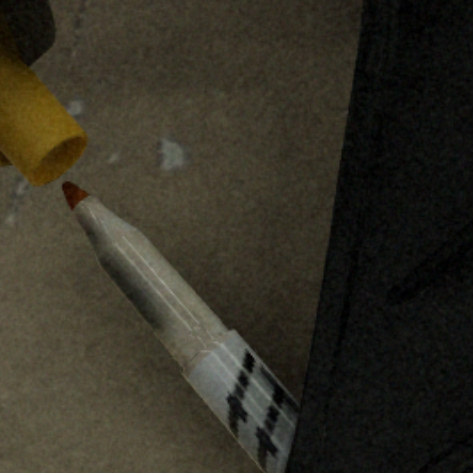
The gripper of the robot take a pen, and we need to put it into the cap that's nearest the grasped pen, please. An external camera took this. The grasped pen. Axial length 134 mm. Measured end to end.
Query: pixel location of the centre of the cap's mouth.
[59, 160]
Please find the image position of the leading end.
[64, 183]
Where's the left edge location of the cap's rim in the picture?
[35, 182]
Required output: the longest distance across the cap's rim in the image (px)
65
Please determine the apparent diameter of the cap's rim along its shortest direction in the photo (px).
23
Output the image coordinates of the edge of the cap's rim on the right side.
[84, 138]
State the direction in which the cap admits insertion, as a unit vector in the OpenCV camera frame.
[-0.62, -0.75, 0.21]
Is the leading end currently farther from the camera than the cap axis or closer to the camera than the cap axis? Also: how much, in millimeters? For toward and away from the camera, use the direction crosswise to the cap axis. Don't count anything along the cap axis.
6.2 mm farther
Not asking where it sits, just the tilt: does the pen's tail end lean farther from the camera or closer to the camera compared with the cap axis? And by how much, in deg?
0°
